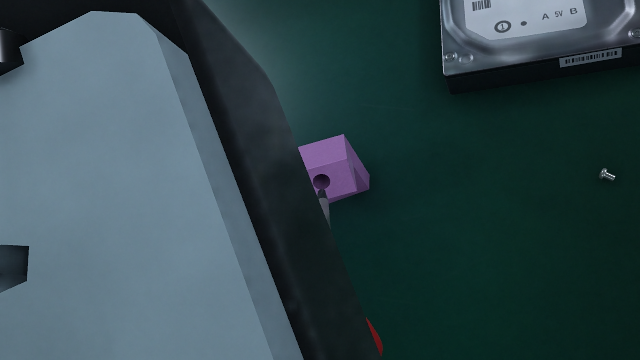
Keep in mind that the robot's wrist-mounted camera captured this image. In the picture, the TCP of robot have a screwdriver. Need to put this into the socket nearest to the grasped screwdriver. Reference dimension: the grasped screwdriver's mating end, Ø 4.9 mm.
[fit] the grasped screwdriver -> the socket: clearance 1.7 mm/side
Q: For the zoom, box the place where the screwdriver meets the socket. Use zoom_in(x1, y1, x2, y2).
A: zoom_in(270, 130, 370, 230)
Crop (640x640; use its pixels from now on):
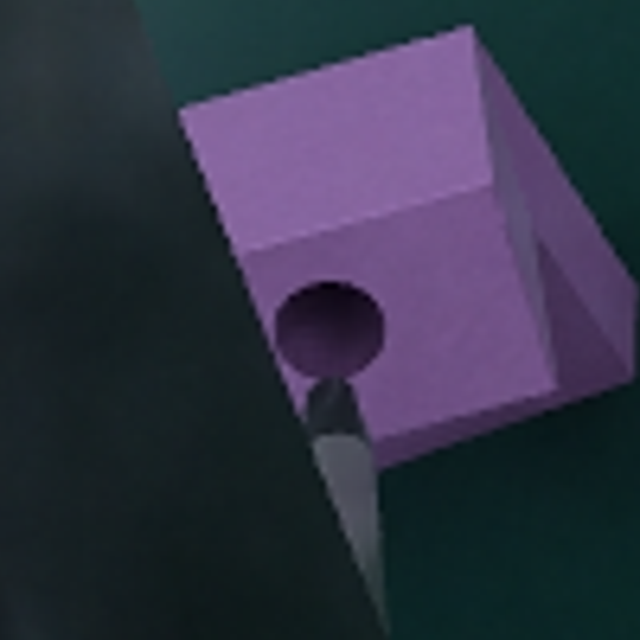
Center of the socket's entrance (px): (329, 330)
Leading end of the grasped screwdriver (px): (332, 382)
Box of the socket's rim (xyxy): [272, 281, 385, 380]
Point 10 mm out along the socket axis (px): (333, 396)
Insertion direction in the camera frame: [-0.02, -0.47, 0.88]
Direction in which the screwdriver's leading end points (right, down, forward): [-0.01, -0.38, 0.93]
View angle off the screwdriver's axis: 23°
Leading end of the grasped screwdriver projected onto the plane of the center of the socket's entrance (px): (324, 237)
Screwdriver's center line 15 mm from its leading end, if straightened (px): (339, 494)
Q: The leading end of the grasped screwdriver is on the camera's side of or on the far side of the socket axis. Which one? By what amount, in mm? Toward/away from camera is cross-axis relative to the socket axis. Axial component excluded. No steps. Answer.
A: Camera's side, 7.7 mm
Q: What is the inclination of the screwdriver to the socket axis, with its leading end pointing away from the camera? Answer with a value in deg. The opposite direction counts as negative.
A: +6
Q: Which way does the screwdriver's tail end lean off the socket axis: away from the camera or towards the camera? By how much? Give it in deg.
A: Towards, 6°
